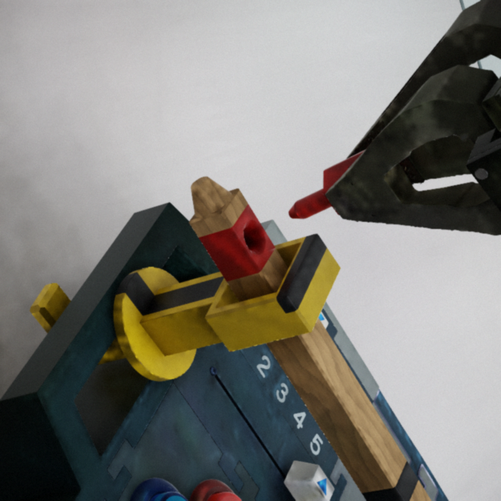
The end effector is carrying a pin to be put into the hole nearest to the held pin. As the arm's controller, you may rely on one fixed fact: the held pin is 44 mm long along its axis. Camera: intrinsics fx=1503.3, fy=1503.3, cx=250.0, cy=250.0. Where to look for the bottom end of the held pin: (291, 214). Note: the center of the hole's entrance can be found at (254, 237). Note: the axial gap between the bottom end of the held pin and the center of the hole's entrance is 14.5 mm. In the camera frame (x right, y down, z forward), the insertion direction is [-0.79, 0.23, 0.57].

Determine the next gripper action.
Swing the pin's tail end 7 degrees toward the bottom of the picture and 3 degrees away from the viewer, pivoting on its leading end. Move the pin 4.0 mm toward the bottom of the picture and 4.7 mm toward the viewer. Then slide it straight in.
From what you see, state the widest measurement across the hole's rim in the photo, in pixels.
32 px
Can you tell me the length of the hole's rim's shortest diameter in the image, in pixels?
18 px
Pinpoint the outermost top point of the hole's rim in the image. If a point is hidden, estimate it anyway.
(250, 221)
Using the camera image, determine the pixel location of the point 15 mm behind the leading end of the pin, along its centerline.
(322, 199)
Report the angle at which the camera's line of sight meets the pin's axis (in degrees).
54 degrees
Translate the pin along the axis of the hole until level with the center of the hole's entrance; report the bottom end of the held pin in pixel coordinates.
(258, 224)
